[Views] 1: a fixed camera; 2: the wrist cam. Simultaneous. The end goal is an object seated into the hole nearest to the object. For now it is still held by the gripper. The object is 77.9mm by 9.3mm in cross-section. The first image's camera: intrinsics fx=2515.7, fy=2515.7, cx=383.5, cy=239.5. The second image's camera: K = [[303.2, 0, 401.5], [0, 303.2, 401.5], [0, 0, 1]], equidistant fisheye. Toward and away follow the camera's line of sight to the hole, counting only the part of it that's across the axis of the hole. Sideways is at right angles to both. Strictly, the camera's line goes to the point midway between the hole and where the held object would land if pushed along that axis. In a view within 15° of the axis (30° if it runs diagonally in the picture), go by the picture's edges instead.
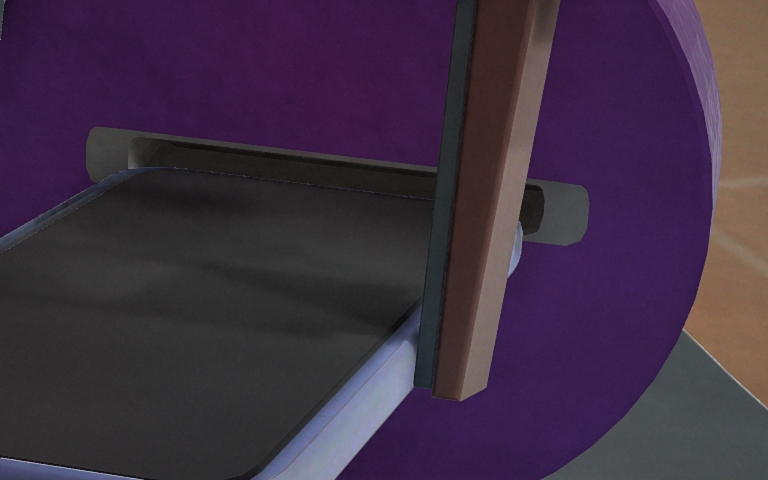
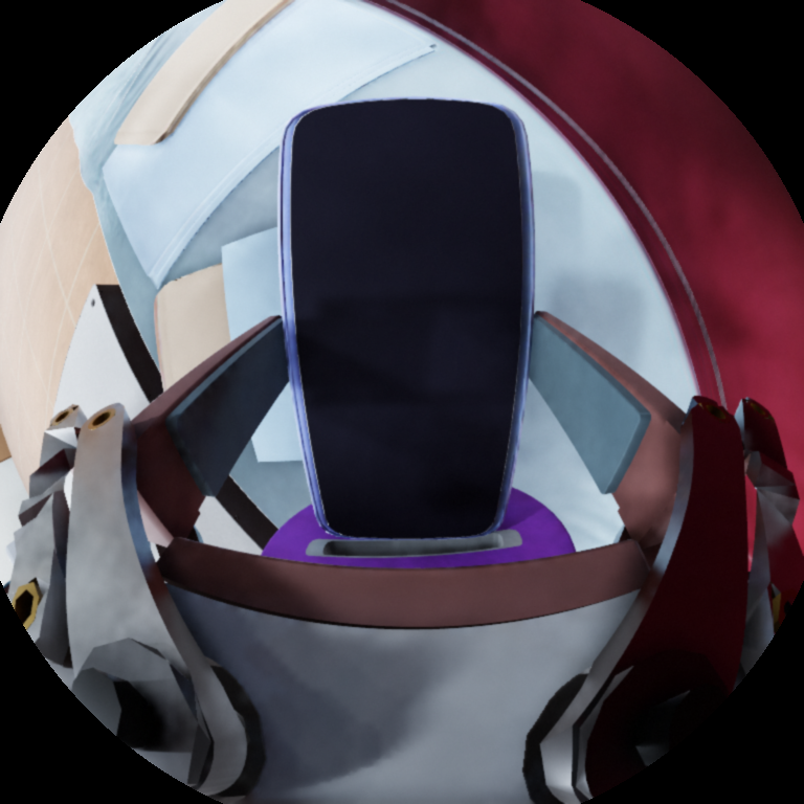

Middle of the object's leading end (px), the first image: (327, 206)
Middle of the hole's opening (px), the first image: (333, 186)
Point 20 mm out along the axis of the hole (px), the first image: (311, 223)
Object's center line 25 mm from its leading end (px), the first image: (287, 237)
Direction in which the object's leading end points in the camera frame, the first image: [0.25, -0.23, 0.94]
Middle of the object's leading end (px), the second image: (410, 534)
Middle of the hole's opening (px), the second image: (411, 547)
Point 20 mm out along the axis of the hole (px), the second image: (407, 510)
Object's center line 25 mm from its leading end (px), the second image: (410, 489)
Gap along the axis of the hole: 5.4 mm
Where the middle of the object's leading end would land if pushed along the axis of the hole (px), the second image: (411, 544)
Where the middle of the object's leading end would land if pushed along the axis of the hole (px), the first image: (333, 197)
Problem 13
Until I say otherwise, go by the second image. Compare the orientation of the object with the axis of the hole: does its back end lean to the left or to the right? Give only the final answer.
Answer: Right
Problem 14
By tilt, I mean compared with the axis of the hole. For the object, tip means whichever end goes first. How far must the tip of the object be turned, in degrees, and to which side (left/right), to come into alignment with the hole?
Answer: 4 degrees, right
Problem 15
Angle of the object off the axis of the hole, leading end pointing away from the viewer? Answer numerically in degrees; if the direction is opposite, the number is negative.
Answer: 7
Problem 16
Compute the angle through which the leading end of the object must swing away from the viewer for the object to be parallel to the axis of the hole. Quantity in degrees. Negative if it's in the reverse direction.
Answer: -7
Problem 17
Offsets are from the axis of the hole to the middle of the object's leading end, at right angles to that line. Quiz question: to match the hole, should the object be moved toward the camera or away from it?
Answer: Toward it
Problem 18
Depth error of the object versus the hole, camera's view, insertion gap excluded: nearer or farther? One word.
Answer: farther
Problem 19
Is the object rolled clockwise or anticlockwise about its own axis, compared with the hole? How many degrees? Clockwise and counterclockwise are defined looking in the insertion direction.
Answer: 1 degree anticlockwise
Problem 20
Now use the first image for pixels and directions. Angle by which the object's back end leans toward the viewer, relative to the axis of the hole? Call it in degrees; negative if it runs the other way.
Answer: 4
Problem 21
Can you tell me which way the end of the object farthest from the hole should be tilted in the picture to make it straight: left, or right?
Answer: Right
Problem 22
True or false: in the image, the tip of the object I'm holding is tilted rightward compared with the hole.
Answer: True
